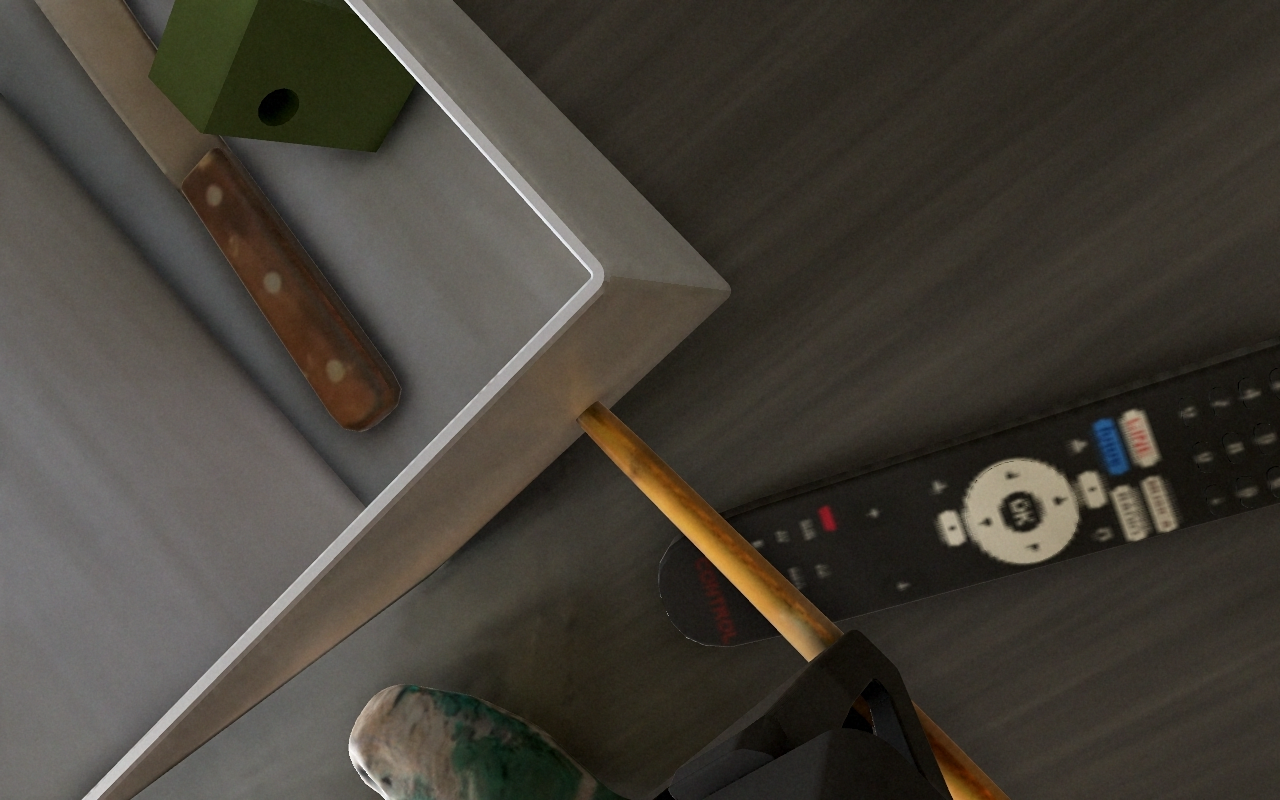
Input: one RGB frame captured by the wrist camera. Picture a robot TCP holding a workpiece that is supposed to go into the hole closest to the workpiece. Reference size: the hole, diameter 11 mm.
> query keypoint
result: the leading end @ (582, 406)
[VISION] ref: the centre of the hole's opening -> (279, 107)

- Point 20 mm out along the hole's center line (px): (331, 162)
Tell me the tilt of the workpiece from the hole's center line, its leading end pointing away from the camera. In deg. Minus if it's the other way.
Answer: -0.8
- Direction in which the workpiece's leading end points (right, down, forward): [-0.71, -0.70, 0.07]
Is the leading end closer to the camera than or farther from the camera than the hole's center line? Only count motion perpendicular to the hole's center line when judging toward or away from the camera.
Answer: Farther
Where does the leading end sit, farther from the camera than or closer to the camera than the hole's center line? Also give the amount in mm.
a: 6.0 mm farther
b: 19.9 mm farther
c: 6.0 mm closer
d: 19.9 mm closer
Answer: a
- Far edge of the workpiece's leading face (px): (583, 407)
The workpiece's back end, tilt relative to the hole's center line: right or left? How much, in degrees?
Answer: 1.5° right
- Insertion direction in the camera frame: [-0.69, -0.72, 0.08]
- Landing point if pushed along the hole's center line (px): (301, 112)
